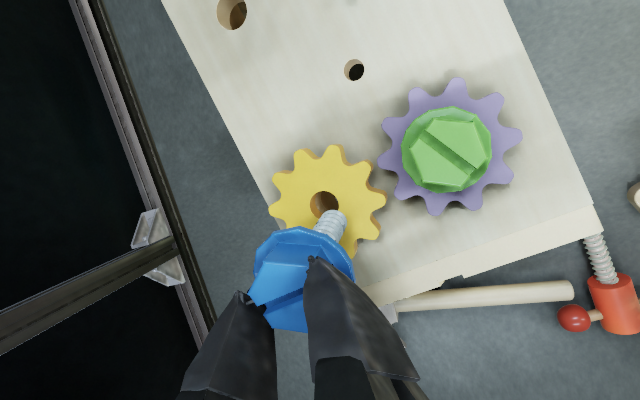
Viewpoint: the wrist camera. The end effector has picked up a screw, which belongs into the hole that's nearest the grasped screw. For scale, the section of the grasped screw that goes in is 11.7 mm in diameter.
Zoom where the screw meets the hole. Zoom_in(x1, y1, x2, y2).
zoom_in(280, 160, 400, 280)
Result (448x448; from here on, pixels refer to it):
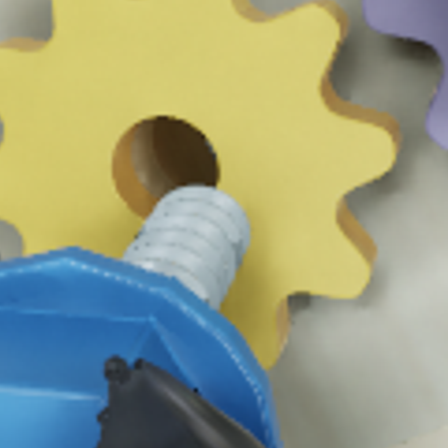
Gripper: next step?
Tilt the screw's rear end 8° toward the top of the picture, pivoting on its leading end. Move the screw 6 mm to the left and 6 mm toward the top of the picture. Then slide it straight in.
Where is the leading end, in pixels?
[208, 226]
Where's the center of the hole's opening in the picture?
[164, 171]
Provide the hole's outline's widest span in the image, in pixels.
112 px
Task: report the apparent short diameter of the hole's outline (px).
104 px
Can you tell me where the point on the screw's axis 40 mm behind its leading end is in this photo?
[108, 404]
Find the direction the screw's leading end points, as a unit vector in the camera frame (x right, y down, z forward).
[0.26, -0.34, 0.90]
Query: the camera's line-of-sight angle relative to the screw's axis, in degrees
27°
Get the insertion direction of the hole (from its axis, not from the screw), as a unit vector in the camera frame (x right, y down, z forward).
[0.26, -0.21, 0.94]
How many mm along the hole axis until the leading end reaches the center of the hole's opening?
3 mm
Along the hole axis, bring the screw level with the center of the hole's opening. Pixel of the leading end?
[214, 219]
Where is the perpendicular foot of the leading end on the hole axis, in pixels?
[157, 176]
